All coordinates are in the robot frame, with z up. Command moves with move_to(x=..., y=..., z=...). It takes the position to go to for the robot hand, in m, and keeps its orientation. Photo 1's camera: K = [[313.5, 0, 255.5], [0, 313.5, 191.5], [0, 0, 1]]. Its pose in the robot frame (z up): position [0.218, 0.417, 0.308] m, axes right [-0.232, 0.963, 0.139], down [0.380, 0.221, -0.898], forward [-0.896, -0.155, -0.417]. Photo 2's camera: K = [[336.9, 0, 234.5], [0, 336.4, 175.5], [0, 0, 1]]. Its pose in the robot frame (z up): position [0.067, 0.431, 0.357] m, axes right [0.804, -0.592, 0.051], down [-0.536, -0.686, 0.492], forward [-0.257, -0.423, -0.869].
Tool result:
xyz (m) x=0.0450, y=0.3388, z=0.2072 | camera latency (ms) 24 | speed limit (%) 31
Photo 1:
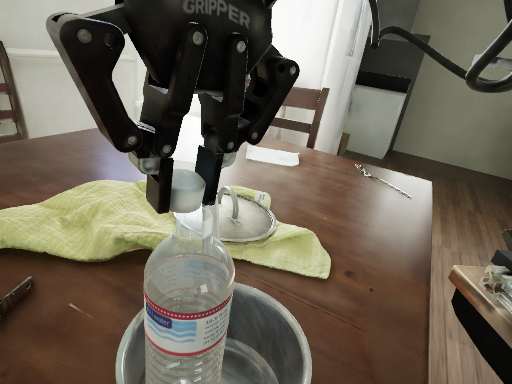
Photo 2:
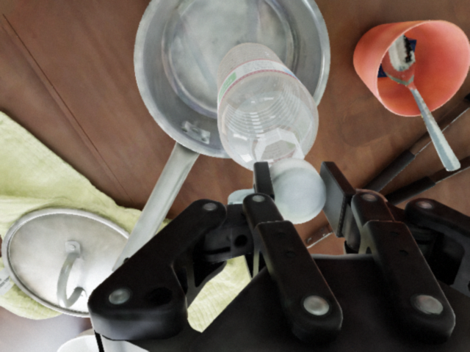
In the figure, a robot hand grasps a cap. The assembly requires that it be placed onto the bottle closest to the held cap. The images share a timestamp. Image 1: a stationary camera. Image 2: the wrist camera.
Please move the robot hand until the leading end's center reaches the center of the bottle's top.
move_to(x=0.0483, y=0.3515, z=0.2011)
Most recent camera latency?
24 ms
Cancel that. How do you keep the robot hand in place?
move_to(x=0.0450, y=0.3388, z=0.2072)
